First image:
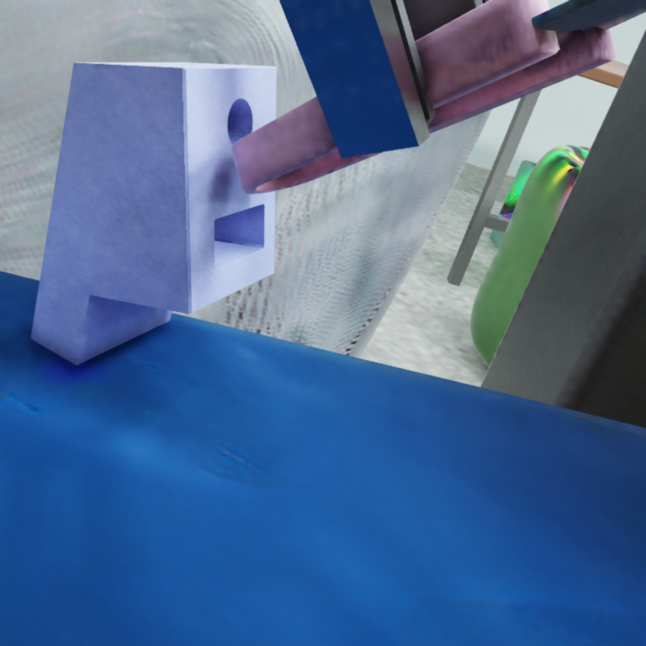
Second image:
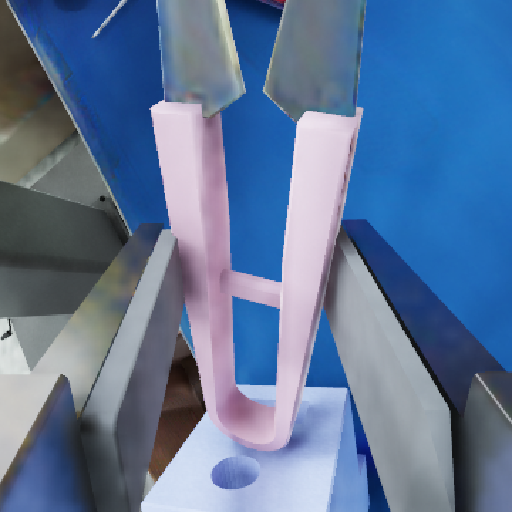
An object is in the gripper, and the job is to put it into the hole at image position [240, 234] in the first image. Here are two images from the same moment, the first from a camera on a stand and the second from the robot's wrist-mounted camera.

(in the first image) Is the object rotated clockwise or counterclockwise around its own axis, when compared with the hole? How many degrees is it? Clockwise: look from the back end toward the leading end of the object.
Clockwise, 5°
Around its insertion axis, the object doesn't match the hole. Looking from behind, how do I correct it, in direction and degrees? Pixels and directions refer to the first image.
Counter-clockwise by 5°
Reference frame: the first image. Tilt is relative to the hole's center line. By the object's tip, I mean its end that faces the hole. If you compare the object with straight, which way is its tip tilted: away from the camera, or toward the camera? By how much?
Away from the camera, 21 degrees
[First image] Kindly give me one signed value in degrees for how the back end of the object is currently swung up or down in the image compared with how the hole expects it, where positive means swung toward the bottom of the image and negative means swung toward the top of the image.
-20°
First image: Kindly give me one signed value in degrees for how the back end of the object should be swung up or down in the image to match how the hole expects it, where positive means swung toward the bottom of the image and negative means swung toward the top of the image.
+20°
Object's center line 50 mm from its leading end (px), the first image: (433, 88)
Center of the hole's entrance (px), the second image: (265, 409)
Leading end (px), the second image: (253, 428)
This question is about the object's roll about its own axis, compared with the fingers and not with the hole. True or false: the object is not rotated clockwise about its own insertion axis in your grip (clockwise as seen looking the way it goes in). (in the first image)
False
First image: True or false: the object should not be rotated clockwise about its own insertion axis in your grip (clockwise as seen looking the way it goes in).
True
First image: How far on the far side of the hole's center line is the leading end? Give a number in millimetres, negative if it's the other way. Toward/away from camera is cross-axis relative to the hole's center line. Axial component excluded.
-5
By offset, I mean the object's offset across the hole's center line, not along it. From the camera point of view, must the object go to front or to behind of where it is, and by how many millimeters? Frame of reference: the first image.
To behind, 5 mm
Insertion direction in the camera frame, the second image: [0.15, 0.98, 0.10]
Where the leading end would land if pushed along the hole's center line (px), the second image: (255, 443)
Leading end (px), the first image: (251, 172)
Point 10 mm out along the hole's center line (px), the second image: (260, 374)
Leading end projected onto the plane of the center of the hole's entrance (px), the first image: (237, 171)
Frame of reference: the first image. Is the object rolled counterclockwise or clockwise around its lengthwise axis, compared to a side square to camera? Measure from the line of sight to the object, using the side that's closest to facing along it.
Clockwise
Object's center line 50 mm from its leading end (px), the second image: (253, 261)
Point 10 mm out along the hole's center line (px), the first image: (279, 240)
